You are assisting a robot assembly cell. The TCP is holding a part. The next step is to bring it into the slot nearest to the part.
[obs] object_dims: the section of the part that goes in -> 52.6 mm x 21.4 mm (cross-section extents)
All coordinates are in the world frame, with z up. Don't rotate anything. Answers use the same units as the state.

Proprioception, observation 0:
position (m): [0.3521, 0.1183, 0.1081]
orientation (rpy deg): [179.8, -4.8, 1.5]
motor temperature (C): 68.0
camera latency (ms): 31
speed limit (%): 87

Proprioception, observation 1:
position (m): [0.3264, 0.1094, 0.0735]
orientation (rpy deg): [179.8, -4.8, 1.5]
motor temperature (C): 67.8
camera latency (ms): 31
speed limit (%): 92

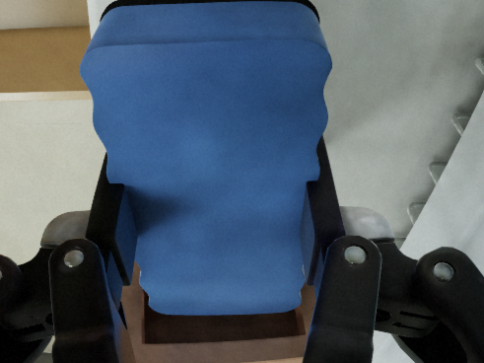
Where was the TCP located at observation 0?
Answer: [0.3521, 0.1183, 0.1081]
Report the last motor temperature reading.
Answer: 67.8 C
